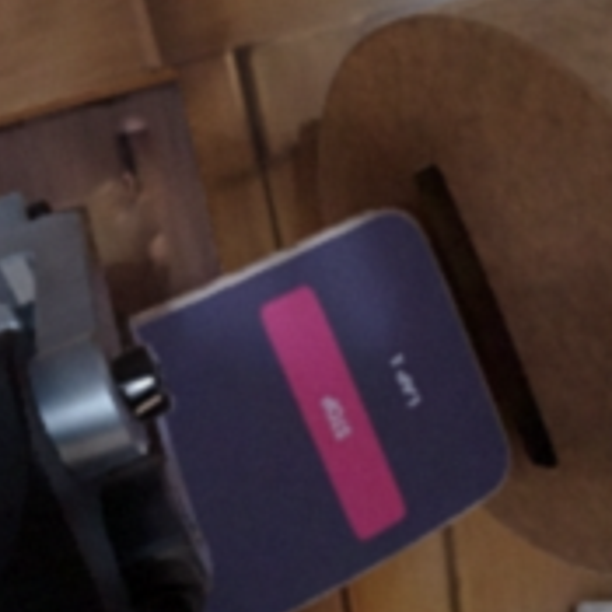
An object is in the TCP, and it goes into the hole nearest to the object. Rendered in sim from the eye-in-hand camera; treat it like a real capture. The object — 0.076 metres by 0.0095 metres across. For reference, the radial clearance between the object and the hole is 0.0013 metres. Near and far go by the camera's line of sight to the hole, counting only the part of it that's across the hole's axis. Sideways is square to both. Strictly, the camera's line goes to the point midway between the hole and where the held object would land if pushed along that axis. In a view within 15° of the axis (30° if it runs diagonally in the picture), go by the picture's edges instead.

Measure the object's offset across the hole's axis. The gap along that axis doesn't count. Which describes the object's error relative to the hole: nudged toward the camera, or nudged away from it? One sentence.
It's nudged away from the camera.

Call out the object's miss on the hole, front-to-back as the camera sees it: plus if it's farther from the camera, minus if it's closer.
+8.5 mm

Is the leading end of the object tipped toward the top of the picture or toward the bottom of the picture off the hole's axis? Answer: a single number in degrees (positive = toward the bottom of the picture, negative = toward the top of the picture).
+1.4

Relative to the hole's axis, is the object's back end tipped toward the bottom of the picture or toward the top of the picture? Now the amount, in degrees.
1.4 degrees up

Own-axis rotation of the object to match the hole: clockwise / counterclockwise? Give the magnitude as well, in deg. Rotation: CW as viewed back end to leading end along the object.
0.5 degrees clockwise

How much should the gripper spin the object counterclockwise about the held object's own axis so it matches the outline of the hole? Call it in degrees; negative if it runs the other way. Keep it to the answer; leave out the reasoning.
-0.5

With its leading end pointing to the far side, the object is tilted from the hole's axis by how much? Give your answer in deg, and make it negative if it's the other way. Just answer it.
-3.0

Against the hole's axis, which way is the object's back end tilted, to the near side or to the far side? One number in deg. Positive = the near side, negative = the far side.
-3.0

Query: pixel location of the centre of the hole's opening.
(489, 322)

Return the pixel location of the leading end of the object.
(464, 338)

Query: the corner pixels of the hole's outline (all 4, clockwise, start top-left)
(409, 171), (436, 160), (560, 469), (530, 464)

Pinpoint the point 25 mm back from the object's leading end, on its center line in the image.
(378, 387)

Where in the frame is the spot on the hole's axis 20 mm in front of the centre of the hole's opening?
(423, 363)

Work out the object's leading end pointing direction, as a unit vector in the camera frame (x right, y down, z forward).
[0.90, -0.37, 0.21]

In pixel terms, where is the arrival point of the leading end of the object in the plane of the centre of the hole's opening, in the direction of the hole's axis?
(474, 332)

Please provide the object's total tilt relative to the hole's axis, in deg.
3.3
